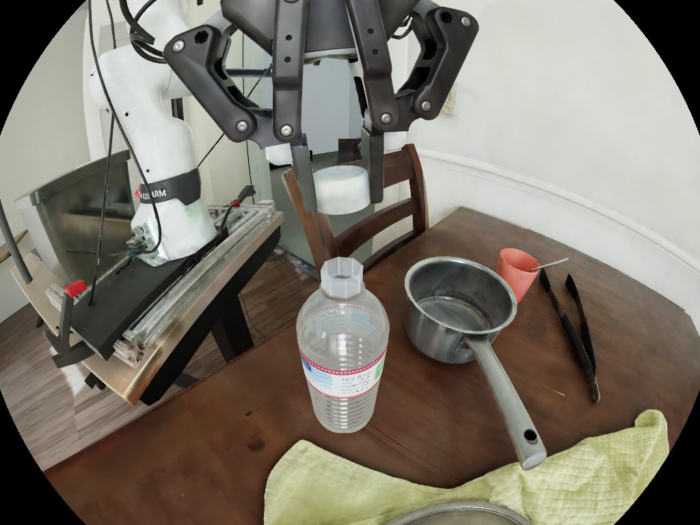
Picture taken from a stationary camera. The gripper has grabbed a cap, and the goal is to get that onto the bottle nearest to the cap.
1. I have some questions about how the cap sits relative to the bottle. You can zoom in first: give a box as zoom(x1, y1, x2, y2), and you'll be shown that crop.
zoom(220, 160, 410, 350)
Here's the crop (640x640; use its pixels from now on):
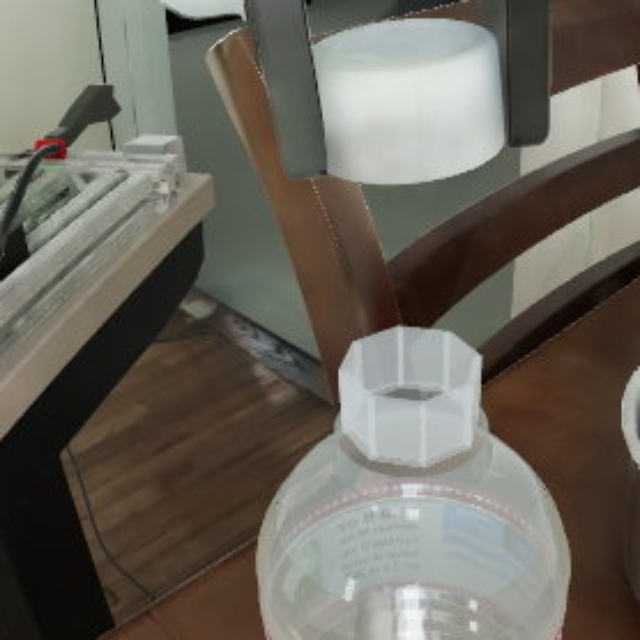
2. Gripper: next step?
Tilt the cap's back end 6° right and 3° to the far side, pivoting on its leading end. Shift the cap 7 mm to the near side. Then guide it straight on.
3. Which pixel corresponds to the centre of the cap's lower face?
(409, 143)
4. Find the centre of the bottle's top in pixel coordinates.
(411, 363)
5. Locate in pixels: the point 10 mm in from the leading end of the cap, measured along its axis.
(403, 84)
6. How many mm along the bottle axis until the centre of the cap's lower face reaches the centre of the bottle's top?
37 mm
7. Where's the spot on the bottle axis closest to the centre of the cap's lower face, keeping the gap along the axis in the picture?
(410, 159)
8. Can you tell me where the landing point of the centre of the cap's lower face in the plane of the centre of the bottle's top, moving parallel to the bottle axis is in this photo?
(410, 341)
